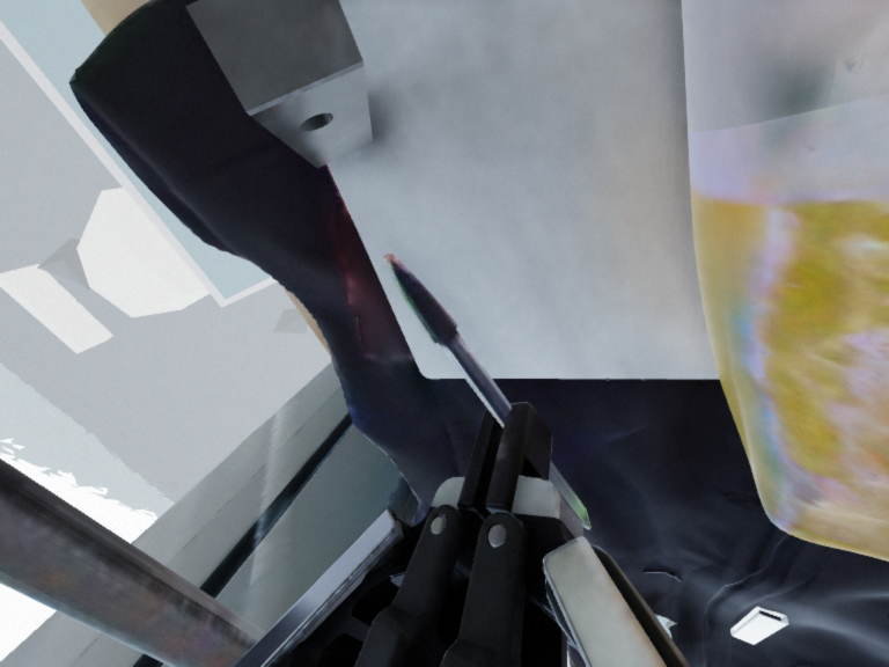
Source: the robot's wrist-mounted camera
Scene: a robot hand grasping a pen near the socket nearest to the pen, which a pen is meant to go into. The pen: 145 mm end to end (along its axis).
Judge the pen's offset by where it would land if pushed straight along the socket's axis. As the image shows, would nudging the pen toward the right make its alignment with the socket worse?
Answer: Yes
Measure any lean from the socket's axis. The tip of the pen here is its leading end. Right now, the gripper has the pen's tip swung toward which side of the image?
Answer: Left
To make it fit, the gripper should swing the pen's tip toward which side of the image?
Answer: Right
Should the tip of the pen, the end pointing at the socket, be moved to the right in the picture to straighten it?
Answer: Yes
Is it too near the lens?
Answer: No
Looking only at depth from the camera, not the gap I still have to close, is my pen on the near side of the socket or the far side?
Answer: It's on the far side.
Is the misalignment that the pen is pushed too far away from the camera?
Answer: Yes
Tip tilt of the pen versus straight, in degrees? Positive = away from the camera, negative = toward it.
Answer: +5°
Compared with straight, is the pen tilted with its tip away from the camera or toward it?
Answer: It's tilted with its tip away from the camera.
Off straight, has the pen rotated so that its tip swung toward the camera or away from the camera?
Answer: Away from the camera
